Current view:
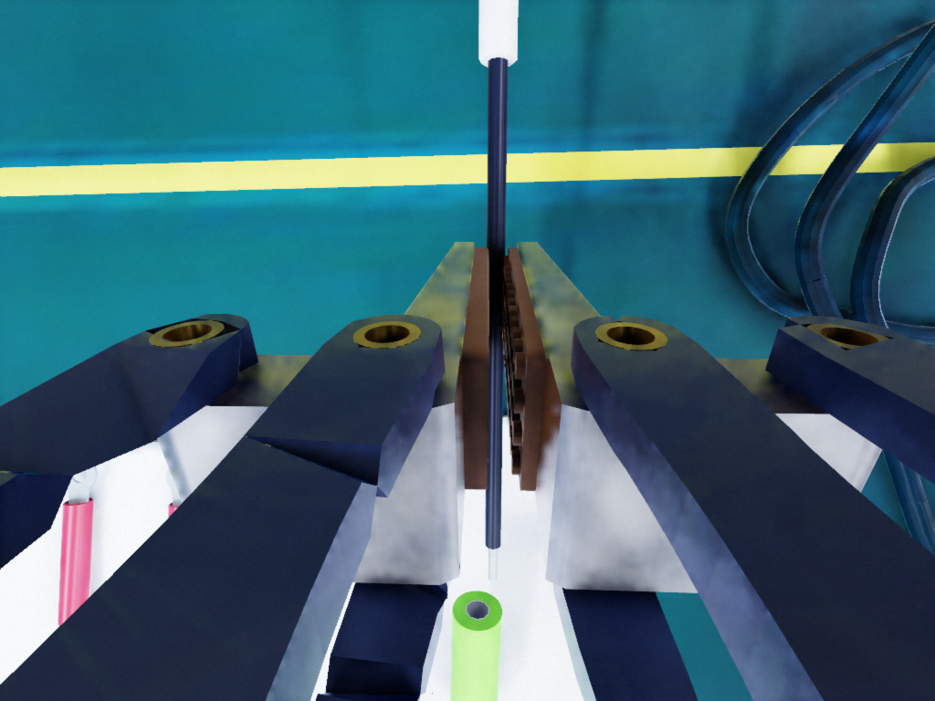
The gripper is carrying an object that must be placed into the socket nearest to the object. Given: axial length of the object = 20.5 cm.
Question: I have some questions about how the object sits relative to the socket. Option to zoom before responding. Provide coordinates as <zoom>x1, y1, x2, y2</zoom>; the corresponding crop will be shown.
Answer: <zoom>380, 490, 570, 680</zoom>
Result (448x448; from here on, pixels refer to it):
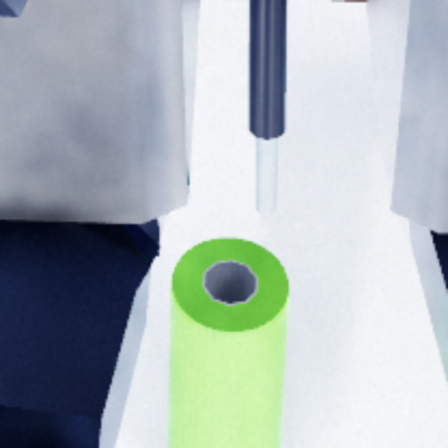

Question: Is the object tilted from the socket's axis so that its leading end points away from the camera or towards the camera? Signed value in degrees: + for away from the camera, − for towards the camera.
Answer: -1

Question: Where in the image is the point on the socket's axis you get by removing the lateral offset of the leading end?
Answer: (233,192)

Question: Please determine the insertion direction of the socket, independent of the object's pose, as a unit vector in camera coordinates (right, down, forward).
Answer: [-0.03, 0.97, 0.24]

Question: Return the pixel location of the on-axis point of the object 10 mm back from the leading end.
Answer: (266,127)

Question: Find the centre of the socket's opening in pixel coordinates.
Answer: (230,282)

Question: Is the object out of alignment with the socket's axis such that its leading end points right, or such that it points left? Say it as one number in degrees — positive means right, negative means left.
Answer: 2

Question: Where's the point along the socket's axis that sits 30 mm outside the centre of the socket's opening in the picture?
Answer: (239,48)

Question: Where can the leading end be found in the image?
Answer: (266,207)

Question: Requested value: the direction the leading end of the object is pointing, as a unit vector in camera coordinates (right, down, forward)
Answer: [0.00, 0.98, 0.22]

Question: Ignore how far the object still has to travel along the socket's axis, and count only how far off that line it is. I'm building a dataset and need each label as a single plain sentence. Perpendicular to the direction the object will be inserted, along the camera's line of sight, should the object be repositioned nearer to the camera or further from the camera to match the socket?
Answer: It should be repositioned further from the camera.

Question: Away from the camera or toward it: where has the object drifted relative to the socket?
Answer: Toward it
